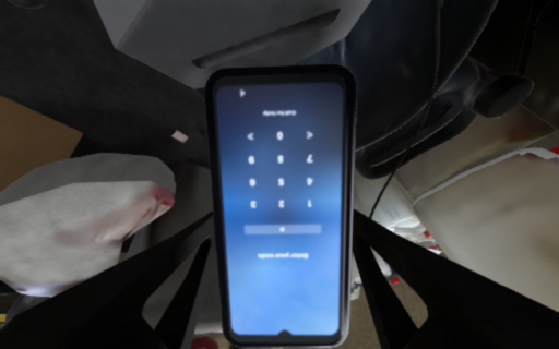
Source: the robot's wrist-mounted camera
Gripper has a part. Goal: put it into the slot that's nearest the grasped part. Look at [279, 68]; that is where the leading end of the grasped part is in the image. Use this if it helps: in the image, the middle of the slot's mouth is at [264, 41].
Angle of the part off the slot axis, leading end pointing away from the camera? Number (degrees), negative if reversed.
+7

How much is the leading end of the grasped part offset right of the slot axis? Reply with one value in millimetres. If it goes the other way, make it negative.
+3.8

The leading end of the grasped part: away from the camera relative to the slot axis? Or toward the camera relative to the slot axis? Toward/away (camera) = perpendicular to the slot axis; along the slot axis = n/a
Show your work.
Leading end at [279, 68], slot at [264, 41]
Gap along the axis ≈ 18.6 mm
Pushed straight in, it lands at [268, 30]
Its miss has a component of 8.8 px toward the camera
Scale that way ≈ 0.92 px/mm
Offset = 8.8 / 0.92 = 9.6 mm
Answer: Toward

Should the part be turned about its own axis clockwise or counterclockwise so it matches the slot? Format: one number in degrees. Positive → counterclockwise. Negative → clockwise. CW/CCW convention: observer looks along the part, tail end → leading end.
-1

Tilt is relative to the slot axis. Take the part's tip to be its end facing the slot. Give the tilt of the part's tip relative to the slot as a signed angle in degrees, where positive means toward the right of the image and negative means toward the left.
+15°

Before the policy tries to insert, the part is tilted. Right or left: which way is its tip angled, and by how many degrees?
Right, 15 degrees
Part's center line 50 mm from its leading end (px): [281, 160]
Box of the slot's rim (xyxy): [189, 7, 341, 70]
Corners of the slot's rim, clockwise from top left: [189, 61], [341, 7], [333, 24], [200, 70]
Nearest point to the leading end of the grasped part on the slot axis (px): [274, 75]
